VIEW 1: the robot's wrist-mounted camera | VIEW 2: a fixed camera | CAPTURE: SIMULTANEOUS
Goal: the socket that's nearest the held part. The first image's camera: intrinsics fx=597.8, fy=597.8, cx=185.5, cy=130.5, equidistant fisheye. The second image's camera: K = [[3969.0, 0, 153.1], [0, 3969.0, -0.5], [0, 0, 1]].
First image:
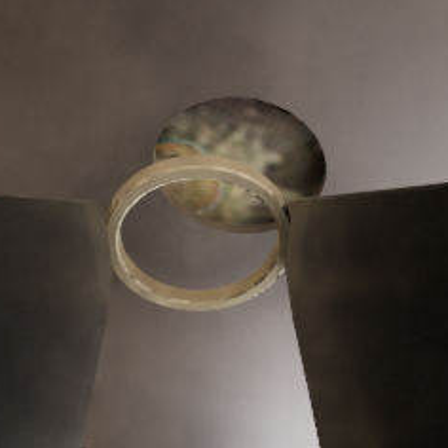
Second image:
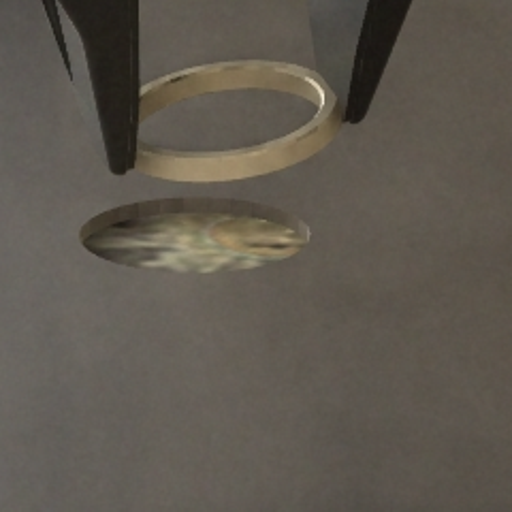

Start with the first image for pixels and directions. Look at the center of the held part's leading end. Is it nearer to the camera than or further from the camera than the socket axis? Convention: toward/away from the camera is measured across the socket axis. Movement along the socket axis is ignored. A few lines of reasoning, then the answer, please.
The first image: leading end at [198, 233], socket at [238, 171]
The second image: leading end at [227, 131], socket at [194, 234]
Let g be the gap along the axis, d the offset away from the first image's camera, and s the offset to the right in the first image
s ≈ -5.0 mm
In the first image it looks 10.9 mm out along the axis: 0.63 g + 0.78 d + 0.03 s = 10.9
In the second image it looks 13.5 mm out along the axis: 0.94 g + 0.33 d - 0.04 s = 13.5
Solving: g = 12.8 mm, d = 3.8 mm
Answer: further
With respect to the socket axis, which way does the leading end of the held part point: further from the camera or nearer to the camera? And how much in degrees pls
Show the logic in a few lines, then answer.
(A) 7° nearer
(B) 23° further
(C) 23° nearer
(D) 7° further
If it were straight, the held part would be seen about 46° from end-on
It's seen about 39° from end-on
Its rear end leans 46 - 39 = 7° nearer to the camera, so its leading end points further from the camera
Answer: D
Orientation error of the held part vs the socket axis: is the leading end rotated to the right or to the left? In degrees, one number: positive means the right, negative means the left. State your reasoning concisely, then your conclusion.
Leading end at [198, 233]
10 mm back along its center line: [198, 275]
If it were straight, that would be at [189, 279]
The difference has a component of 8.7 px to the right
At about 6.65 px/mm, that's 8.7 / 6.65 = 1.3 mm
Its rear end leans asin(1.3 / 10) = 7° that way, so its leading end points to the left
Answer: -7
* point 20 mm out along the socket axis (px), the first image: [227, 254]
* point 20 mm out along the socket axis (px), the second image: [193, 89]
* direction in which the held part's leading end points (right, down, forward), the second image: [0.13, 0.91, 0.39]
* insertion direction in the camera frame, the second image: [0.01, 0.96, 0.27]
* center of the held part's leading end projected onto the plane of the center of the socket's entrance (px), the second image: [228, 223]
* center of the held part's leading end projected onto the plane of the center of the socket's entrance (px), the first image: [208, 183]
